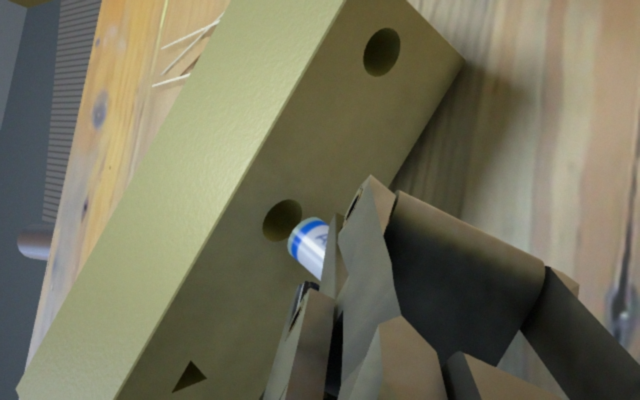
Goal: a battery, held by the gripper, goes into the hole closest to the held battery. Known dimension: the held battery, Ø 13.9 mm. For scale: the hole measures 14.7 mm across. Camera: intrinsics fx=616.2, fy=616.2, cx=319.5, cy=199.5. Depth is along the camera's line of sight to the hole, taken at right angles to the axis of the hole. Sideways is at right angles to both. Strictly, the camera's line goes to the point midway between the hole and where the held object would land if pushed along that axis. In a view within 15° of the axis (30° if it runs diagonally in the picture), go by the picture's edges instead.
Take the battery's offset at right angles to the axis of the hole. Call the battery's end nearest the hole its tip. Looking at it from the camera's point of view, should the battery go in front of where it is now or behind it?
front

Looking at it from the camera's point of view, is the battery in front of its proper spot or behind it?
behind

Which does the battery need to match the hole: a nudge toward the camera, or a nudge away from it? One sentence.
It needs a nudge toward the camera.
